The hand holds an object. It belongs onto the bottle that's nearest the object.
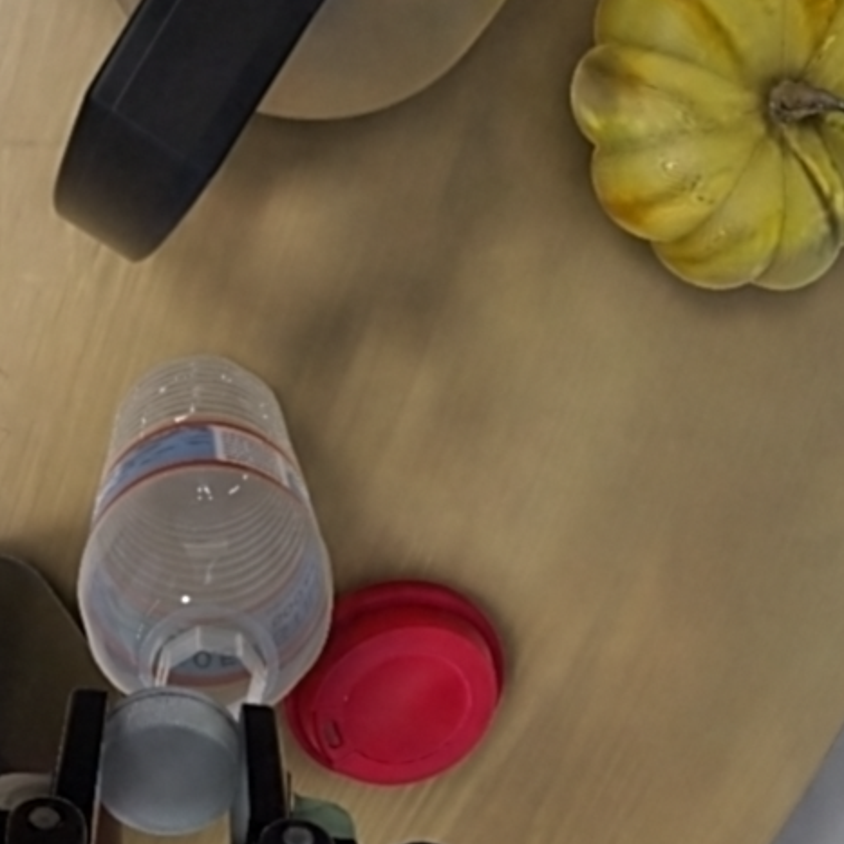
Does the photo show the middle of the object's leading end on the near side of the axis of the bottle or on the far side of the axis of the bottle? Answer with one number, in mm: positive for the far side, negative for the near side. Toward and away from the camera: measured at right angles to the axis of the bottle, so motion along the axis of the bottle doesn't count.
2
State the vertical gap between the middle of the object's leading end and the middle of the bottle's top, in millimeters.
16 mm
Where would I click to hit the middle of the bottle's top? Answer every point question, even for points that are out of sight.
(209, 692)
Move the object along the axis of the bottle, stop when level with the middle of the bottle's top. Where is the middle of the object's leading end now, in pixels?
(170, 702)
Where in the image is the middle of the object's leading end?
(169, 745)
